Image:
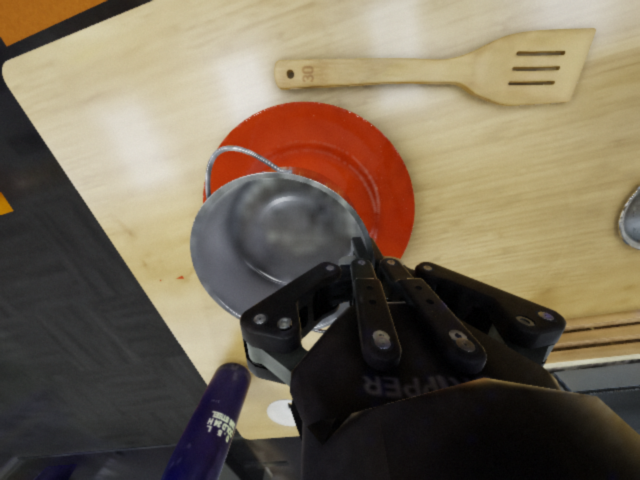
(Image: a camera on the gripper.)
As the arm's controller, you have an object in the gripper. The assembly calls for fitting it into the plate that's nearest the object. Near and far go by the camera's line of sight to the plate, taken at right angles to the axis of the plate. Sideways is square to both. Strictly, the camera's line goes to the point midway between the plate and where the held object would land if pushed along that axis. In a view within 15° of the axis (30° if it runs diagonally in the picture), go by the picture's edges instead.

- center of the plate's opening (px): (306, 222)
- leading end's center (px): (294, 233)
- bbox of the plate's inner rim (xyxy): [206, 106, 411, 303]
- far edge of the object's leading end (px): (277, 279)
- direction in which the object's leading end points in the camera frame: [0.05, -0.42, 0.90]
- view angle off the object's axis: 25°

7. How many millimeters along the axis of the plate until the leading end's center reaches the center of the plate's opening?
Unclear from this far: roughly 58 to 87 mm. A closer look would settle it.
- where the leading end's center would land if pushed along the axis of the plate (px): (304, 208)

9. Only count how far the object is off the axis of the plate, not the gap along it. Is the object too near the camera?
Yes
